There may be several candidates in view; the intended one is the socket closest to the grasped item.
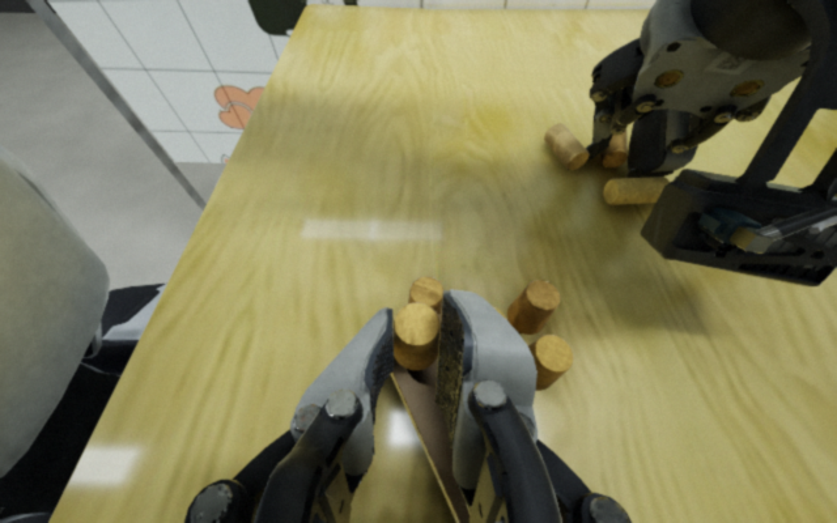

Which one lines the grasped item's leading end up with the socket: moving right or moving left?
Right

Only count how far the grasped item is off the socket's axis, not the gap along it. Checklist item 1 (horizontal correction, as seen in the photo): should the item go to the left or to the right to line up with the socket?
Right

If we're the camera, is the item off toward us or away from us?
away from us

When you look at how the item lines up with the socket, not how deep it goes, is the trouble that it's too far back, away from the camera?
Yes

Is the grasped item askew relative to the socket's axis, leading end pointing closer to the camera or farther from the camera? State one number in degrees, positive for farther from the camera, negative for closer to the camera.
1

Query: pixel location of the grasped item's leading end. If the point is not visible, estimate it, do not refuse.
[415, 346]

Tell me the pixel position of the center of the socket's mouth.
[429, 358]

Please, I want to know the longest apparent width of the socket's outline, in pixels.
51 px

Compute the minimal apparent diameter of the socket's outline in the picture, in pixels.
50 px

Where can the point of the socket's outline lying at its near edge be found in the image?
[428, 385]

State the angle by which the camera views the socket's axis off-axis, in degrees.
16 degrees

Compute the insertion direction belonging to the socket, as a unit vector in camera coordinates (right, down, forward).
[-0.01, 0.54, 0.84]

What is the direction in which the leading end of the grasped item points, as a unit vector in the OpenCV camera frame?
[-0.02, 0.53, 0.85]

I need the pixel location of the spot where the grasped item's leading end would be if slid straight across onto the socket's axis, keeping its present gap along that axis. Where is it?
[430, 357]

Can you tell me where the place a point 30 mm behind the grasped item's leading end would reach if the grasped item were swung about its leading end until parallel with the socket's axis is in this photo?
[416, 321]

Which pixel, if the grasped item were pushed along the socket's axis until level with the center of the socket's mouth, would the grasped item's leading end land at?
[415, 347]

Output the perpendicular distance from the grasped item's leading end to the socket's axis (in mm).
8 mm
